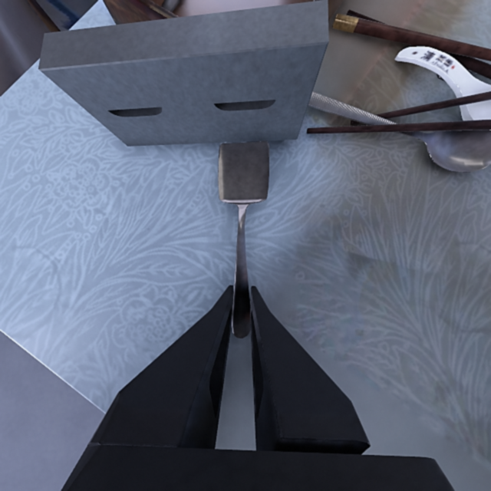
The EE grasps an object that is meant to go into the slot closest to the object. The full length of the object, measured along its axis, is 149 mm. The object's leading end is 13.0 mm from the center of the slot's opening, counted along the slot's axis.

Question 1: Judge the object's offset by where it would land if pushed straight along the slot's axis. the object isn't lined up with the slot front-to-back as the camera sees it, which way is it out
back, away from the camera
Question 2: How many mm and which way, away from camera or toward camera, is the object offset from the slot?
16.3 mm away from the camera.
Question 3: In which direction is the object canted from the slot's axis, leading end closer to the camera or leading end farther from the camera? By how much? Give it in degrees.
1° farther
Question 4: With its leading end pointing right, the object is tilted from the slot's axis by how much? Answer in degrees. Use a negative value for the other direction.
-1
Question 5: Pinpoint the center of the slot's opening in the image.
(244, 106)
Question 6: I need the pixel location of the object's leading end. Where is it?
(243, 142)
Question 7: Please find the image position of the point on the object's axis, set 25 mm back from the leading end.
(243, 172)
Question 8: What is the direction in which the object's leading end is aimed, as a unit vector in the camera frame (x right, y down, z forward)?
[0.01, -0.99, 0.10]
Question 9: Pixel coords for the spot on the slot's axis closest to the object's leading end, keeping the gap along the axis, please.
(244, 123)
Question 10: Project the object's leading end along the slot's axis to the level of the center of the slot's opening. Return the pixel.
(244, 127)
